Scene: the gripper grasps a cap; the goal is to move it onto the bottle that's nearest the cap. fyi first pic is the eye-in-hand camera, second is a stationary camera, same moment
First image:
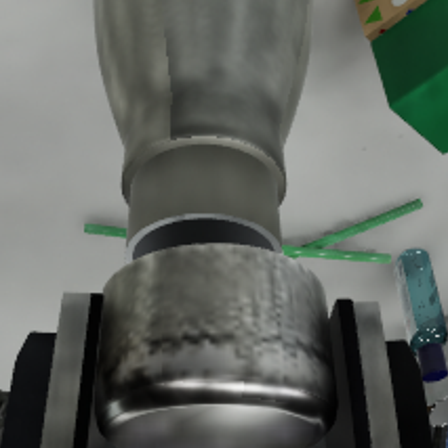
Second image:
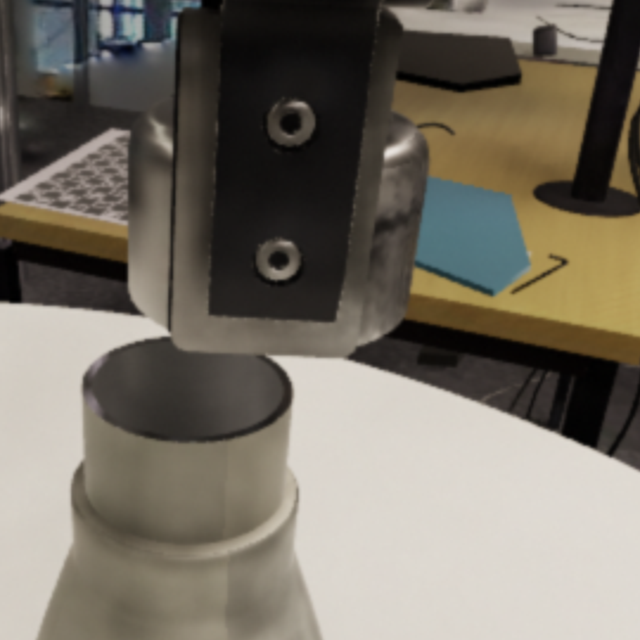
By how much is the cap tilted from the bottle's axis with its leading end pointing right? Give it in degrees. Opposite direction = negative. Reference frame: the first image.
0
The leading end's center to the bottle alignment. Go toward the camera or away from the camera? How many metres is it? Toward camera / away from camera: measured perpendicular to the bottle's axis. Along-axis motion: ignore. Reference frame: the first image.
away, 0.011 m
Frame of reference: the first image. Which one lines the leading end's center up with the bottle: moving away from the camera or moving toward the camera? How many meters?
away, 0.011 m
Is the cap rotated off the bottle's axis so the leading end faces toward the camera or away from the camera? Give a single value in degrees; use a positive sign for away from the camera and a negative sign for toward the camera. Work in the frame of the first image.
0
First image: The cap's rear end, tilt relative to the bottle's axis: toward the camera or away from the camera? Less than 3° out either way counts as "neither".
neither
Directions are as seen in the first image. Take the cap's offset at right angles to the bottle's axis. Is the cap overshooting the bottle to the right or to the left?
right
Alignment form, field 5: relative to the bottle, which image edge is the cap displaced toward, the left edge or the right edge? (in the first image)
Right edge
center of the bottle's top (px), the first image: [204, 261]
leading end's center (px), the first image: [213, 300]
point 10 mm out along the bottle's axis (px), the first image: [204, 303]
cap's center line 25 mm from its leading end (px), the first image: [214, 432]
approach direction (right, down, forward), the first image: [0.00, -0.68, 0.73]
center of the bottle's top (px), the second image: [187, 383]
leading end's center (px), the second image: [266, 298]
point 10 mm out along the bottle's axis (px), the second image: [189, 324]
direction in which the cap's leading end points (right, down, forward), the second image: [-0.04, 0.89, 0.45]
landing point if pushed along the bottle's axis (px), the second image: [259, 391]
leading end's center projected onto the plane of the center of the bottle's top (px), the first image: [212, 230]
